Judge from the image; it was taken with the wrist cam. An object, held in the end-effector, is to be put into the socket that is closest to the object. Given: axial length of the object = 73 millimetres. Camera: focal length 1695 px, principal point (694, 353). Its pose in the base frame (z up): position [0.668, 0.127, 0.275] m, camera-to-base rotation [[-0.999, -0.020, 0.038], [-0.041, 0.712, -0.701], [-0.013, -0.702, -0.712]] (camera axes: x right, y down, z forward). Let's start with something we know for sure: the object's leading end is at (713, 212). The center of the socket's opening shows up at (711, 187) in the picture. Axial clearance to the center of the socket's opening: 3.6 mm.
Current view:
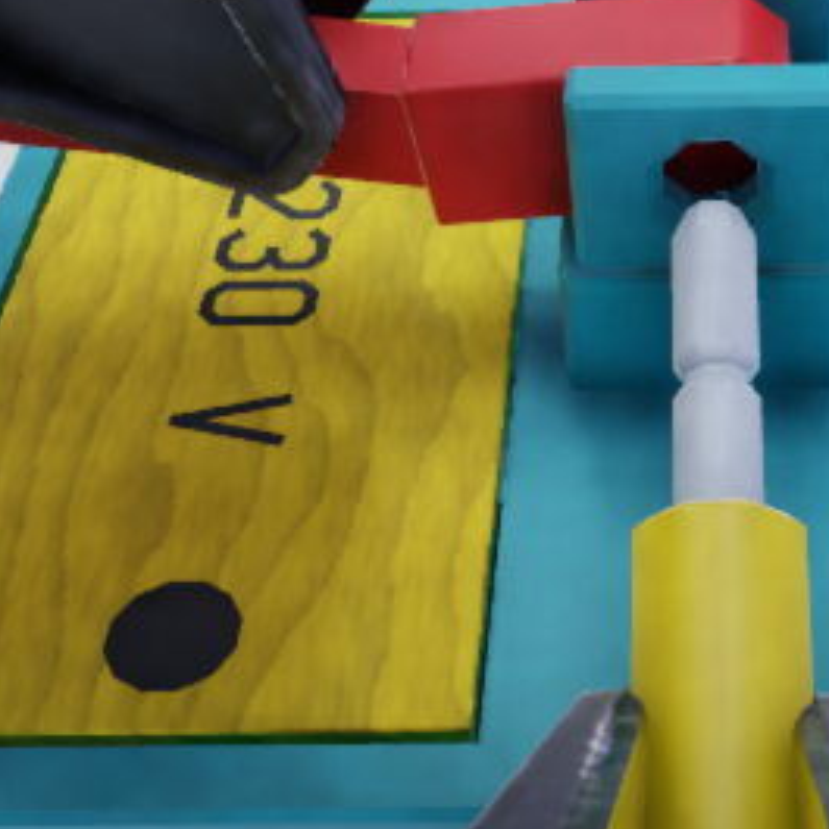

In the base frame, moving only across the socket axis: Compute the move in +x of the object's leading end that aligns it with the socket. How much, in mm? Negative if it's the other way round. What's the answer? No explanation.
0.2

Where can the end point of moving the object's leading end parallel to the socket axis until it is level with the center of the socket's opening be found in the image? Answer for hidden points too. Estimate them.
(713, 188)

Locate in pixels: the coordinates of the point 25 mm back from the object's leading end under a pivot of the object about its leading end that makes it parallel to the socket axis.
(711, 399)

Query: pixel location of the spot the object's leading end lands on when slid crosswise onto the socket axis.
(711, 211)

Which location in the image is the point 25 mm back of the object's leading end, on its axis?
(717, 442)

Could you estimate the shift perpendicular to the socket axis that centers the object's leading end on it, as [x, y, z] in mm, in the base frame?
[0.2, 0.0, 0.1]

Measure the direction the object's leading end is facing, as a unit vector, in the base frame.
[0.05, -0.96, 0.28]

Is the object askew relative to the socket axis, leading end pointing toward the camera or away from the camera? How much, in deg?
16° toward

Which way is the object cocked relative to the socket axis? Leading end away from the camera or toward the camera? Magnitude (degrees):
16° toward

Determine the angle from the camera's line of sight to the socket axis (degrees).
40

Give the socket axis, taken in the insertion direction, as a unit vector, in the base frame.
[0.03, -1.00, 0.01]

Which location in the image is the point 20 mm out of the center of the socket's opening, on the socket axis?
(710, 329)

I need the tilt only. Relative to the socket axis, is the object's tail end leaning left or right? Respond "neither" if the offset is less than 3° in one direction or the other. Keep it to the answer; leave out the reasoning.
neither

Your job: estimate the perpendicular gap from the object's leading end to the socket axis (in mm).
0.2
